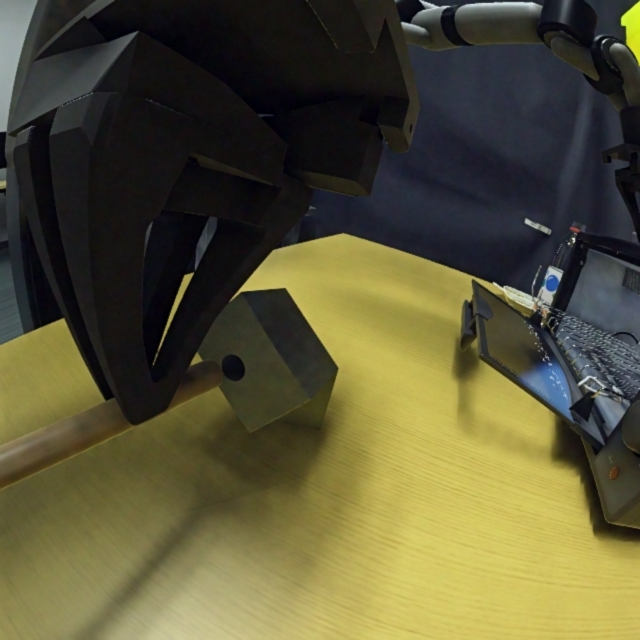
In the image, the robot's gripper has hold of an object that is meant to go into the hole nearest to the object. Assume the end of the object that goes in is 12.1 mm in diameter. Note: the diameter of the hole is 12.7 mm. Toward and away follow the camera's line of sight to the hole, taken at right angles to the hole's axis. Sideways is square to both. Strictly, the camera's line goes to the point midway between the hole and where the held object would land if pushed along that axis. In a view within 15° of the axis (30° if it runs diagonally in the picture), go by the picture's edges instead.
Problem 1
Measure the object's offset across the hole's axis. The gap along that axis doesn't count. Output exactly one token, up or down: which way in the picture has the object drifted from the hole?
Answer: up
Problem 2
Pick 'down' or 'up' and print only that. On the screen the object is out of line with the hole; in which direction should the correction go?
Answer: down
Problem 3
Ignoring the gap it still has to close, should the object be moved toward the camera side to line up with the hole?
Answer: No
